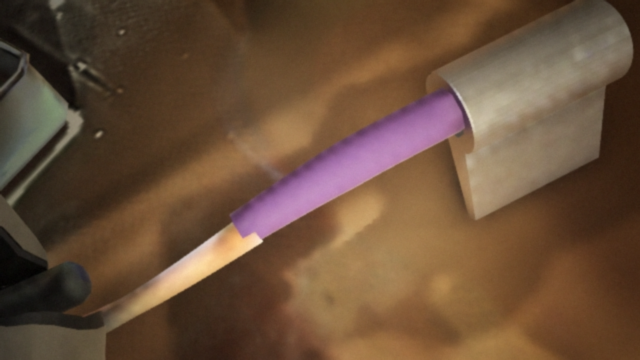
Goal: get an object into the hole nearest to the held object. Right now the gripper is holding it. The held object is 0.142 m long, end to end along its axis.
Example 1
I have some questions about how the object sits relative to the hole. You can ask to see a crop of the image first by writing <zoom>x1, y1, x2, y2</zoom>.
<zoom>270, 20, 480, 230</zoom>
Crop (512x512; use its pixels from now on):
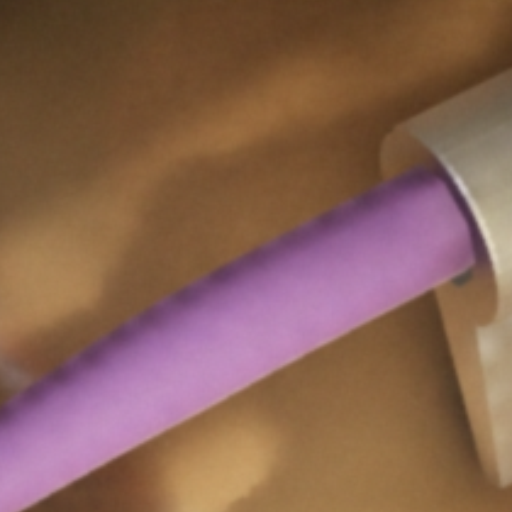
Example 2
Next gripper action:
Shift the object 0.8 mm toward the bottom of the picture and 5.4 mm to the far side. Then push it straight in.
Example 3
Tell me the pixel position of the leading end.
[442, 218]
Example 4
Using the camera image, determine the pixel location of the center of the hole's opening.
[436, 229]
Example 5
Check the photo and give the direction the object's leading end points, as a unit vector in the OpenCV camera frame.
[0.89, -0.46, 0.03]
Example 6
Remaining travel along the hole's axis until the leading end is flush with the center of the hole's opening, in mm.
0.7 mm
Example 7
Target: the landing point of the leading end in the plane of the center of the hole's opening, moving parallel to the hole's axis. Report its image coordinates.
[448, 215]
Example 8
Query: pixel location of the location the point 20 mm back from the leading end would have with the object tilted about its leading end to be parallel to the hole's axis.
[277, 301]
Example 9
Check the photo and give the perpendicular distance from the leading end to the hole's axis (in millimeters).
5.5
